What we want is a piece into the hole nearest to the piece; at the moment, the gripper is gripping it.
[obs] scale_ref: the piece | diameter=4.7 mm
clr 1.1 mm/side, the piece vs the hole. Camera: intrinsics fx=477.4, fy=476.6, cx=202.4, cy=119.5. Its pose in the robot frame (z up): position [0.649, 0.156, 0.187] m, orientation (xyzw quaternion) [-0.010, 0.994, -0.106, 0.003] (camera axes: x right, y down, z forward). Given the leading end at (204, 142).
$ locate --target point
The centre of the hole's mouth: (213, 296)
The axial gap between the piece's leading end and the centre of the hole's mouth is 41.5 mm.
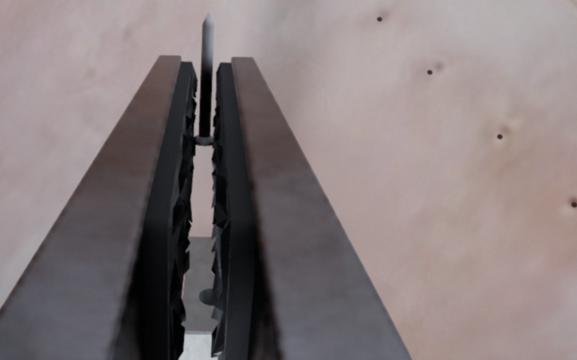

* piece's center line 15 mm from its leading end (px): (207, 61)
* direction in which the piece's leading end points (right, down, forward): [-0.03, 0.97, 0.23]
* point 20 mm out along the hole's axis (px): (215, 217)
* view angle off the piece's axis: 74 degrees
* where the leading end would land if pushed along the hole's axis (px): (200, 336)
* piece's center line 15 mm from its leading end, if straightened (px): (205, 61)
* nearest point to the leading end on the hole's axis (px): (217, 125)
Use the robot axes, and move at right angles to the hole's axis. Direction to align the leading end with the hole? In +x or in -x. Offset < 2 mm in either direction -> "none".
-x
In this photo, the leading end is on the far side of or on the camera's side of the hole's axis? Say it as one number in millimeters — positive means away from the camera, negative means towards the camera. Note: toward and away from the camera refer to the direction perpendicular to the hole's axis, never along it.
-14
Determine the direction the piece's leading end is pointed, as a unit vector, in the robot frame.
[0.02, 0.90, -0.43]
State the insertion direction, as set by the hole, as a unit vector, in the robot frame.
[0.00, 0.90, -0.43]
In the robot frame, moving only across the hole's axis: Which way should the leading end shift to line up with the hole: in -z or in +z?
-z
